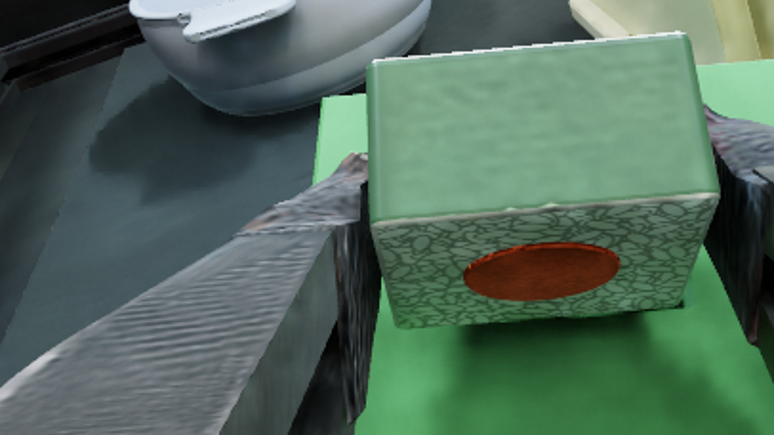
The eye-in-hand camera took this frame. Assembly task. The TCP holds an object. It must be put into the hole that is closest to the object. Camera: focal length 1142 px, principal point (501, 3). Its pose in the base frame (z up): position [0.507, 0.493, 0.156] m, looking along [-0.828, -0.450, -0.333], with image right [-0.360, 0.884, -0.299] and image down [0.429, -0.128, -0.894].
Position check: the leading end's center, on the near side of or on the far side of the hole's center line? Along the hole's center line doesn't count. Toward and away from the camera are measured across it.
near side
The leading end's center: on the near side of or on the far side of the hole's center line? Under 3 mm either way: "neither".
near side
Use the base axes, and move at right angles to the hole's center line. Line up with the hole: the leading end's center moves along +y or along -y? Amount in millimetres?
+y, 1.0 mm
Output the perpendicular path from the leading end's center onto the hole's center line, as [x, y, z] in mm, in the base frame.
[-4.9, 1.0, 1.6]
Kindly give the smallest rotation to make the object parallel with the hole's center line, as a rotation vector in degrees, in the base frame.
[8, -9, 0]
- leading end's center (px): (530, 241)
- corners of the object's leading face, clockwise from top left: (390, 179), (655, 156), (680, 307), (395, 333)
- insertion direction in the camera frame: [0.11, 0.68, 0.73]
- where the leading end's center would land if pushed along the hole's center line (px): (536, 276)
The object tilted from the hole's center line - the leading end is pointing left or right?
left
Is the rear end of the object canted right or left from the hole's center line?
right
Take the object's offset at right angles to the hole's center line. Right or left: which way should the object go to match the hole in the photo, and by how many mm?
Right, 2.7 mm
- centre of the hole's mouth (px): (550, 246)
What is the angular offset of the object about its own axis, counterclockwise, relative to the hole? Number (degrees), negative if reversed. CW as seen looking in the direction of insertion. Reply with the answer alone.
2.9
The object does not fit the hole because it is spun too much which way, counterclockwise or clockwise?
counterclockwise
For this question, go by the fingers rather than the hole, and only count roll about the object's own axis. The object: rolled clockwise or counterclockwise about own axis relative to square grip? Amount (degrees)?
clockwise, 0.9 degrees
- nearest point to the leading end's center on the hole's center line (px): (545, 210)
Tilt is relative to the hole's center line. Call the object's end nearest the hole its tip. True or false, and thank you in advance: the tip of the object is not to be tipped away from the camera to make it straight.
True
